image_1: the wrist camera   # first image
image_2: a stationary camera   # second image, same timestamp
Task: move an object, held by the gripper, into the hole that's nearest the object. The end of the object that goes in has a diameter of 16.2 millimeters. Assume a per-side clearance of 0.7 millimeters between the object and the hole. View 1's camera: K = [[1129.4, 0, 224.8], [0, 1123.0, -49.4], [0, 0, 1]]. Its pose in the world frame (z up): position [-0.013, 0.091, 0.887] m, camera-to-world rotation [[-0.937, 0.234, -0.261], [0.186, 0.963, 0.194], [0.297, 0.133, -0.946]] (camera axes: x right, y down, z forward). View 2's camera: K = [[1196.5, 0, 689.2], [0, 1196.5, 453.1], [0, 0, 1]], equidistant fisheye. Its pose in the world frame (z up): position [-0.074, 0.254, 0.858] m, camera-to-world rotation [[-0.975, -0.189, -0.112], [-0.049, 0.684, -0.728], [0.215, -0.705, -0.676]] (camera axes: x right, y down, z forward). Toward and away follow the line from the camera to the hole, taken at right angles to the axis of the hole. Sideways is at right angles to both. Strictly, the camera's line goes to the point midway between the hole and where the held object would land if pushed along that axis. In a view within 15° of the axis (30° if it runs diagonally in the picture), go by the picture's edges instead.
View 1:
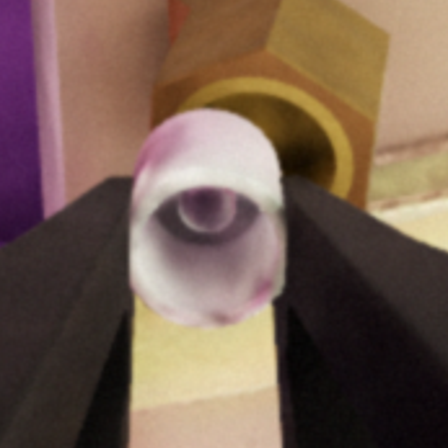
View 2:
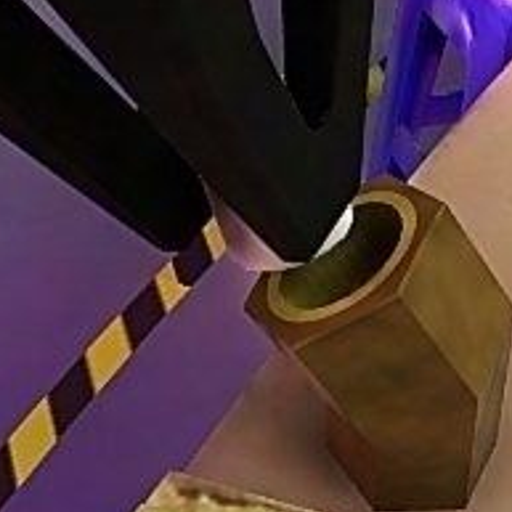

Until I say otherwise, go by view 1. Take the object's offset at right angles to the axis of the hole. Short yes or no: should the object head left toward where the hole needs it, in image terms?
No

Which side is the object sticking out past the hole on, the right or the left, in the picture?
left

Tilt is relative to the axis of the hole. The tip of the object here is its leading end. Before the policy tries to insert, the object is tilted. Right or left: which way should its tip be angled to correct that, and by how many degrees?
Right, 9 degrees

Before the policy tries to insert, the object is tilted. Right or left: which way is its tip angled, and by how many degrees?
Left, 9 degrees

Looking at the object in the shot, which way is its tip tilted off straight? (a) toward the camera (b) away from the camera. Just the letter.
b

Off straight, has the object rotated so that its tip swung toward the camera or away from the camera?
Away from the camera

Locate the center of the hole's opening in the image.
x=258, y=159

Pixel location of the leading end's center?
x=206, y=175

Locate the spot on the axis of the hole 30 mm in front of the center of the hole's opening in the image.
x=197, y=351

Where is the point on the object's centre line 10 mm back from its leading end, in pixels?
x=207, y=216

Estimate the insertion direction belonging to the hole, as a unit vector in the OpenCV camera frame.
[0.20, -0.40, 0.89]

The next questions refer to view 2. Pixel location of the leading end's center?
x=290, y=234

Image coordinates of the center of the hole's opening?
x=339, y=254

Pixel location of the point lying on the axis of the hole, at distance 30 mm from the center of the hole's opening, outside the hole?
x=200, y=68

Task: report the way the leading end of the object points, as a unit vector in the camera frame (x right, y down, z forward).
[0.07, 0.72, 0.70]

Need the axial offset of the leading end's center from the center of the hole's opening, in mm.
4.4 mm

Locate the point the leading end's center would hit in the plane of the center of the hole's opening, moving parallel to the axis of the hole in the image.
x=309, y=258

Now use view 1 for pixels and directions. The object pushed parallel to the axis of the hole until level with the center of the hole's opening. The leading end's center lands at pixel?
x=215, y=153

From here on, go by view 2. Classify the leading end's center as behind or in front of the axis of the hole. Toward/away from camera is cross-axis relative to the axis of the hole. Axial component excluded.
behind
